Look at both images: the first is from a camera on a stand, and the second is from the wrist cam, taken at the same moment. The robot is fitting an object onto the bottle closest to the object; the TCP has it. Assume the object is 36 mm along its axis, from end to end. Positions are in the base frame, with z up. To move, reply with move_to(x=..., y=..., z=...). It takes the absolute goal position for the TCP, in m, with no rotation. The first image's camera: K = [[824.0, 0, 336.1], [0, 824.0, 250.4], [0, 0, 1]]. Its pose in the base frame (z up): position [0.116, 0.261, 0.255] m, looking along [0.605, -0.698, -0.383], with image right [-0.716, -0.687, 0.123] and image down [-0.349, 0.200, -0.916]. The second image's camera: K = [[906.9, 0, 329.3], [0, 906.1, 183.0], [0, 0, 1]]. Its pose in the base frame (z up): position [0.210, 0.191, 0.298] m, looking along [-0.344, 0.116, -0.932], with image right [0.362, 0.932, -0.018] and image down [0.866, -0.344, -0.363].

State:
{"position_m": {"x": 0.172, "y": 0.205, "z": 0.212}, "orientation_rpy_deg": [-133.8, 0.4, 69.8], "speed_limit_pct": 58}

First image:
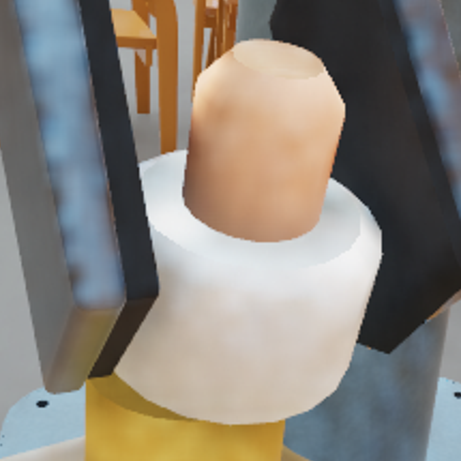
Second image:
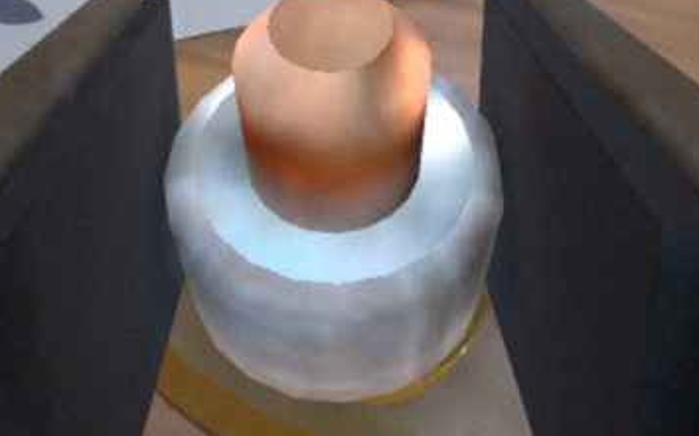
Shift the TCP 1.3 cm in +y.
move_to(x=0.172, y=0.218, z=0.212)
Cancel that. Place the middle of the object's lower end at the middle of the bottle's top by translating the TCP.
move_to(x=0.174, y=0.209, z=0.208)
